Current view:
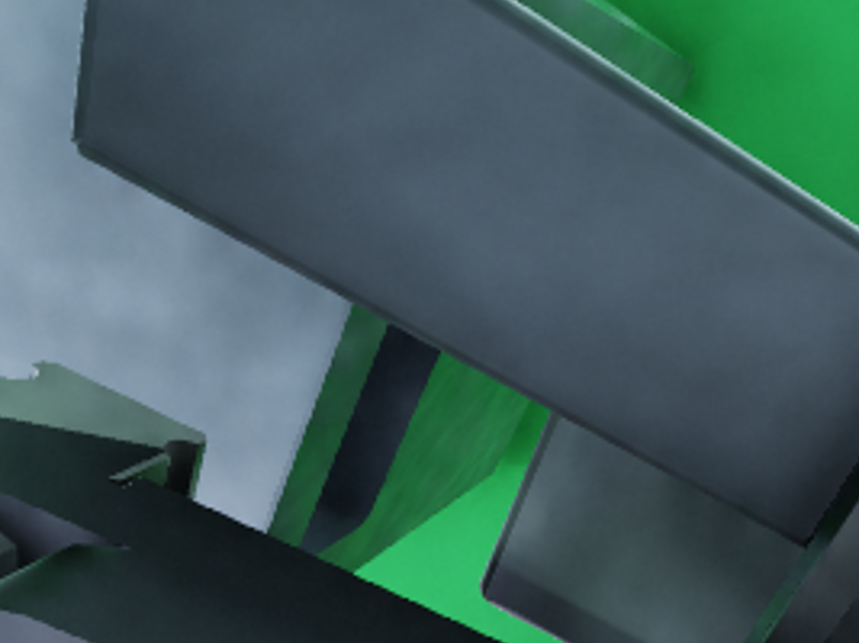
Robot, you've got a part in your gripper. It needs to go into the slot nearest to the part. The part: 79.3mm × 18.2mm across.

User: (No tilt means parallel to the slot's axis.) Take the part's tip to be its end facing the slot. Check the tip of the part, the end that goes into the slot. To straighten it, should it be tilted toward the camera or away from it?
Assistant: Toward the camera

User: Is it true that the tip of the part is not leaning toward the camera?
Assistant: Yes

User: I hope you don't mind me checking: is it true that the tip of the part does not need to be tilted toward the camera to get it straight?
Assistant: No

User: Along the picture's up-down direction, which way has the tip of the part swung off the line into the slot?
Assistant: Downward

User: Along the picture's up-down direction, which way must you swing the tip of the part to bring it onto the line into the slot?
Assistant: Upward

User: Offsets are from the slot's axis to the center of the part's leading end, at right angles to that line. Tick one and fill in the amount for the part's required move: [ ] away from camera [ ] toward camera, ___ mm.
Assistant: Toward camera, 16.5 mm

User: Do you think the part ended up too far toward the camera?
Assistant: No

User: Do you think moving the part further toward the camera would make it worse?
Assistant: No
